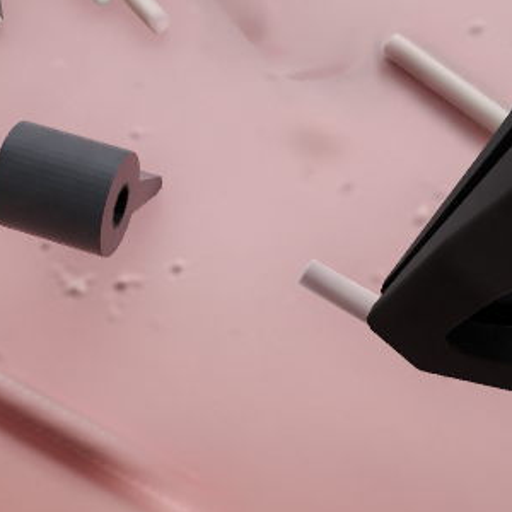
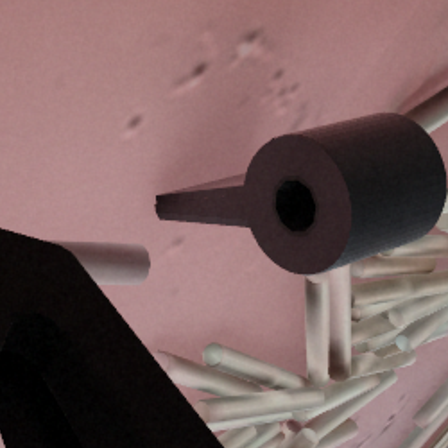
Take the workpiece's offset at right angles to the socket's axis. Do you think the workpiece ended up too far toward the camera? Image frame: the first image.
Yes
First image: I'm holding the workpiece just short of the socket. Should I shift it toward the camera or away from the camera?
I should shift it away from the camera.
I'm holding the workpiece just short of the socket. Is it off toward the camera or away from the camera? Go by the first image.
It's off toward the camera.
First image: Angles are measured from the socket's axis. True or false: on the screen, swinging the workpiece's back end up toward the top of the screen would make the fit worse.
False
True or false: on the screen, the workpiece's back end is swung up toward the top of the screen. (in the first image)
False
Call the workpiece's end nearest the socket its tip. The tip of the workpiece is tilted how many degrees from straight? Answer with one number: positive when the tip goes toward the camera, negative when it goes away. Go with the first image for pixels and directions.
+6°
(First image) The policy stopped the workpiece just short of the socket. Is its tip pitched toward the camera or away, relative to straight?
Its tip is pitched toward the camera.
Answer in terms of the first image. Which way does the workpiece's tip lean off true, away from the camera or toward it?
Toward
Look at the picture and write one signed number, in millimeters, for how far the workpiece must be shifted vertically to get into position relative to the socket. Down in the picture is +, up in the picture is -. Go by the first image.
-2 mm
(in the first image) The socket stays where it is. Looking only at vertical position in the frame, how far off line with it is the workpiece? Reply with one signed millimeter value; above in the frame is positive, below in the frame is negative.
-2 mm
